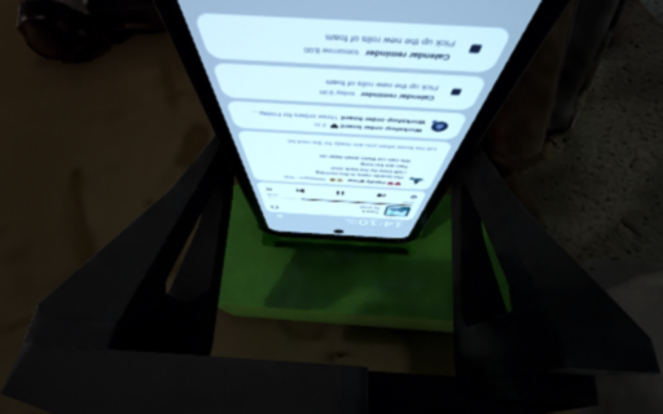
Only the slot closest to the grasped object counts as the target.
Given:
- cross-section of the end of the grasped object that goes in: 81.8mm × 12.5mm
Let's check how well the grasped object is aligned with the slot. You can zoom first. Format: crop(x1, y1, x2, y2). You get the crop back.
crop(130, 0, 530, 400)
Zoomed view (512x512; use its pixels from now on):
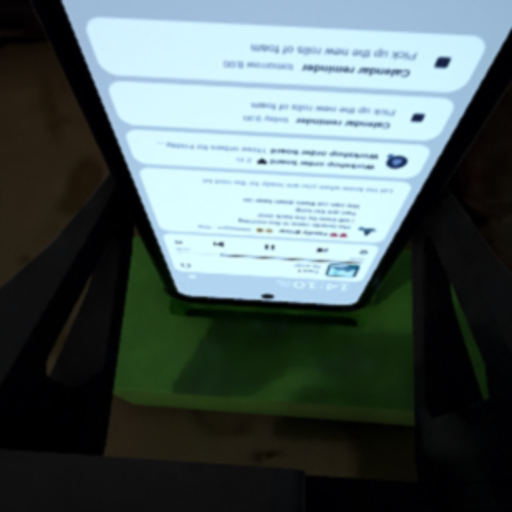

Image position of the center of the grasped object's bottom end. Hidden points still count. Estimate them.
[267, 296]

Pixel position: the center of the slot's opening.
[267, 305]

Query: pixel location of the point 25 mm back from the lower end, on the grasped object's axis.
[268, 272]

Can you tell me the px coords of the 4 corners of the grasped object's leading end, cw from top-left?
[188, 279], [348, 288], [348, 314], [185, 304]

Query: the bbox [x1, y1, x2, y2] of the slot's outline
[168, 285, 367, 327]

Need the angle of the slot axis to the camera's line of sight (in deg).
19.7°

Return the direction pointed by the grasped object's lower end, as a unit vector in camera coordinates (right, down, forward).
[0.00, 0.42, 0.91]

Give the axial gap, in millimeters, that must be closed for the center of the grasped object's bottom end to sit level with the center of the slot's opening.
2.6 mm

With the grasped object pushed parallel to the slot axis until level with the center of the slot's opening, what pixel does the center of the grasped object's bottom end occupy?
[267, 298]

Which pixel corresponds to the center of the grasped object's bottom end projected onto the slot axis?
[267, 303]

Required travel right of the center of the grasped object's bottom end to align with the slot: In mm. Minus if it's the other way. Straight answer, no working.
-0.5

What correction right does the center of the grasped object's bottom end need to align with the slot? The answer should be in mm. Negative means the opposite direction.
-0.5

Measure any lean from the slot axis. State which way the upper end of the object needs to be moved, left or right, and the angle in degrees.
Left, 3.4 degrees

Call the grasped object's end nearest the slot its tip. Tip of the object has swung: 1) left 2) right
1

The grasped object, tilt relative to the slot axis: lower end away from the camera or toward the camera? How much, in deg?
Toward, 0.1°

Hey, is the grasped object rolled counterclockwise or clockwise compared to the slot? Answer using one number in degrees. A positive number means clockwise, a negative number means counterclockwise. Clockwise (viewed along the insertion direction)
-1.0

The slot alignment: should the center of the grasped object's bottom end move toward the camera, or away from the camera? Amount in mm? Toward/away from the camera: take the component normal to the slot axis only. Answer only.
Toward, 3.1 mm

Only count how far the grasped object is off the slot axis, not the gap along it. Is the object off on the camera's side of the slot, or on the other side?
the other side
